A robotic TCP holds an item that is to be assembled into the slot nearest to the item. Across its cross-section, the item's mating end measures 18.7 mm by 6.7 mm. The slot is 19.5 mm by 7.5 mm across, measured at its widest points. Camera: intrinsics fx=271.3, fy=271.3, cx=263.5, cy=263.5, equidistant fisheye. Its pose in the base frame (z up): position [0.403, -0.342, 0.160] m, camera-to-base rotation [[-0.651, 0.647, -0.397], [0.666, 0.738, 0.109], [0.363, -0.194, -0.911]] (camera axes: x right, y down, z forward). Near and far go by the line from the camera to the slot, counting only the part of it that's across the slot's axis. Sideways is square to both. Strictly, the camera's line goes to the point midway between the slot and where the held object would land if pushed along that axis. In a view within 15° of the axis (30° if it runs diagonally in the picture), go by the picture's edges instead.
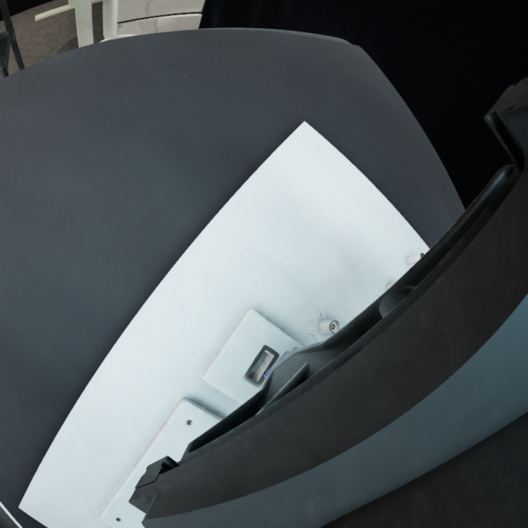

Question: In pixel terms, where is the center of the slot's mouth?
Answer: [261, 366]
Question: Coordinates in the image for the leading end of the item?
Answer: [278, 367]
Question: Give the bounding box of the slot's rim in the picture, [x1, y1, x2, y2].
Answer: [247, 349, 275, 383]
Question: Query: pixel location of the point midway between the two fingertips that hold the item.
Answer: [291, 364]
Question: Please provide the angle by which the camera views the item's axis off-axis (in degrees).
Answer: 25°
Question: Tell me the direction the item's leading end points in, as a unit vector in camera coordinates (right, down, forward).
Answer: [-0.36, 0.30, 0.88]
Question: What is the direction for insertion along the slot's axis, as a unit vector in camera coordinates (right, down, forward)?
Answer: [-0.36, 0.19, 0.91]
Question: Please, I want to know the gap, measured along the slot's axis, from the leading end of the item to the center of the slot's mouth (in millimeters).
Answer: 17 mm
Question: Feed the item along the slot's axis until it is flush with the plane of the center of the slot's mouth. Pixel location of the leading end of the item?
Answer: [266, 363]
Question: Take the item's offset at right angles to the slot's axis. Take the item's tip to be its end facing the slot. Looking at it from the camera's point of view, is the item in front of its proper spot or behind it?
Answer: behind
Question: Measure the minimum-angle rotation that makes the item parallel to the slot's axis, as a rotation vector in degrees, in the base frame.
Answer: [-4, 5, 0]
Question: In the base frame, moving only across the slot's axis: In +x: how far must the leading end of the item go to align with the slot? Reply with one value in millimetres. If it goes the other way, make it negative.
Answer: 4
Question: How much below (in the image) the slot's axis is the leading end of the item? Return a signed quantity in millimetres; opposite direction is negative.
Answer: -3
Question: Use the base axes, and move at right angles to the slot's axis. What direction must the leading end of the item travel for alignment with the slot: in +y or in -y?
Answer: -y
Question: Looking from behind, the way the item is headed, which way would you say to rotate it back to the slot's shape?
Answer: Counterclockwise.
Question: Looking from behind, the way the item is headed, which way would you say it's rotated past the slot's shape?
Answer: Clockwise.
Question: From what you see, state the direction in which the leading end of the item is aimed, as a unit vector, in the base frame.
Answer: [0.08, 0.07, -0.99]
